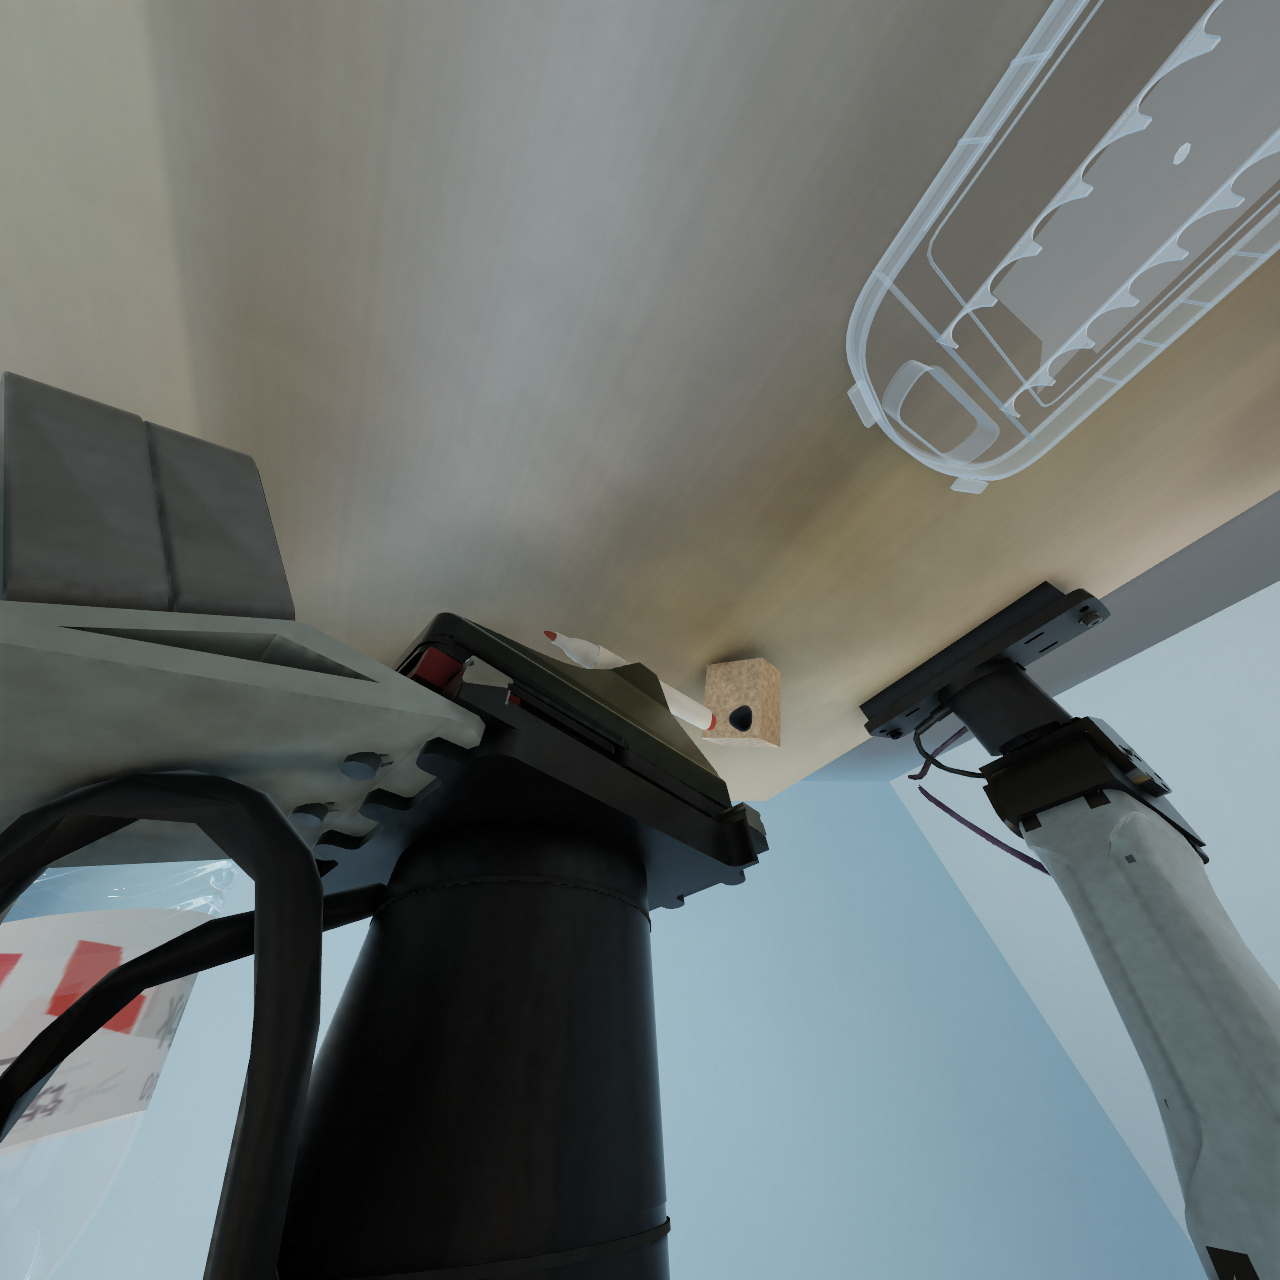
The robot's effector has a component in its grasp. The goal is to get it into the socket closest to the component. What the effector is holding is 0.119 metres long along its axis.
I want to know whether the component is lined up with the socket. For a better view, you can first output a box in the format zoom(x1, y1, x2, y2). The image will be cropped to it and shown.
zoom(630, 680, 760, 810)
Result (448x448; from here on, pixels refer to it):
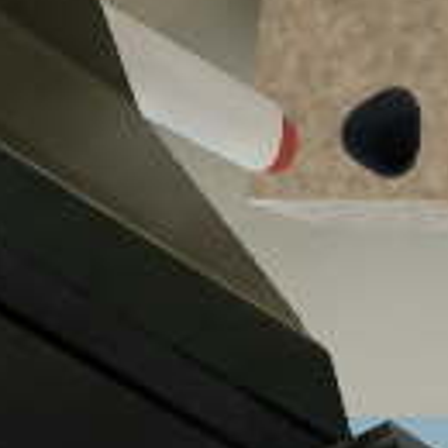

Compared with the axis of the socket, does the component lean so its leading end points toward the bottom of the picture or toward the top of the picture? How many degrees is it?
down, 4°

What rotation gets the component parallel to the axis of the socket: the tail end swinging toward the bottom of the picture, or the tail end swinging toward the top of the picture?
down

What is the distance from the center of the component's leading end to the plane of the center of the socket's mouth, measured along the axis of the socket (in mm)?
30 mm

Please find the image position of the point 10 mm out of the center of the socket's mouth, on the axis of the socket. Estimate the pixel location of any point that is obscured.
x=356, y=119

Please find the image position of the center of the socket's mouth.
x=383, y=132

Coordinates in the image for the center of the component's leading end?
x=275, y=146

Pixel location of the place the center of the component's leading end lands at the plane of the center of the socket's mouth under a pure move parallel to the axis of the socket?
x=363, y=183

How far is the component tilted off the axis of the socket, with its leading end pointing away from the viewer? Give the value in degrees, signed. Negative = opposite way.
-4

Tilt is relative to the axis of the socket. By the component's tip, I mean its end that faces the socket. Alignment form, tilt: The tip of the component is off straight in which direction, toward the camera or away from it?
The tip is off straight by 4° toward the camera.

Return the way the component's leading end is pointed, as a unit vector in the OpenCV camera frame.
[0.67, 0.44, 0.59]

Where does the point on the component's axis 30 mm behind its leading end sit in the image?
x=167, y=87
